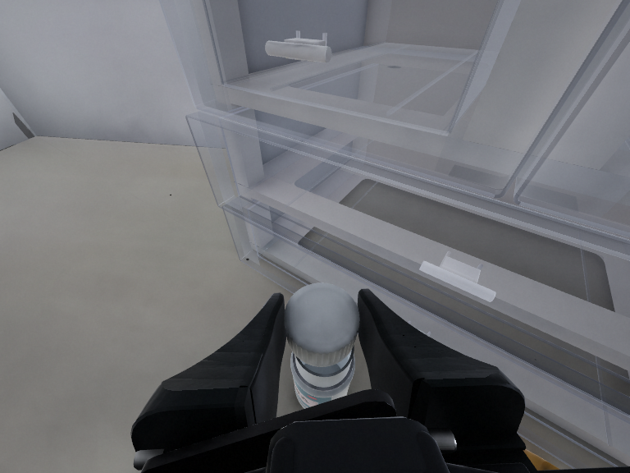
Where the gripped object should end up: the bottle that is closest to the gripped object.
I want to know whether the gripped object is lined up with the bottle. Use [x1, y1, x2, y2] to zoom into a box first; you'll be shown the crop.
[260, 280, 410, 430]
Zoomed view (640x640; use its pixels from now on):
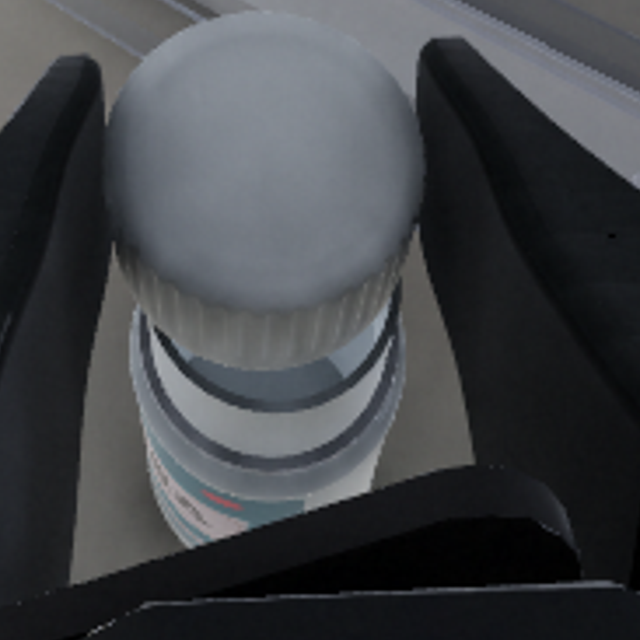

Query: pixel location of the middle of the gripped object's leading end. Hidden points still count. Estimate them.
[260, 215]

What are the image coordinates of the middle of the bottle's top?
[272, 271]

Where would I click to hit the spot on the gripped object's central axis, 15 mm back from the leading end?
[262, 155]

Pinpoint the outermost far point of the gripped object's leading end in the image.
[268, 85]

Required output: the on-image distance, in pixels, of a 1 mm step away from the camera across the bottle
8.4

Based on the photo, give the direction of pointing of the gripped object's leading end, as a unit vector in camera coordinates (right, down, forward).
[0.00, 0.71, 0.70]

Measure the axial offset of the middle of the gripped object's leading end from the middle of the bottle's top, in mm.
2.4 mm

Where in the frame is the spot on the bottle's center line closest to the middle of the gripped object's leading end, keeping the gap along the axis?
[273, 262]

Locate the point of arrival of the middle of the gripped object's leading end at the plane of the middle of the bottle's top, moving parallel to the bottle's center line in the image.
[259, 223]

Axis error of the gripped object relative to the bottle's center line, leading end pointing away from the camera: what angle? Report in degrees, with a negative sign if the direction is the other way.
1

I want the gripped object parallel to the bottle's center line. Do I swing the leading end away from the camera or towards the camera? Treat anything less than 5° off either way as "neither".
neither

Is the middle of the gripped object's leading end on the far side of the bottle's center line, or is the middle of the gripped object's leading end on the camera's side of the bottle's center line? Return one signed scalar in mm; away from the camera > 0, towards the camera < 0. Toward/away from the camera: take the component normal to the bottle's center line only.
5.6

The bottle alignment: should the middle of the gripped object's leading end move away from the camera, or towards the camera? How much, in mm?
Towards, 5.6 mm
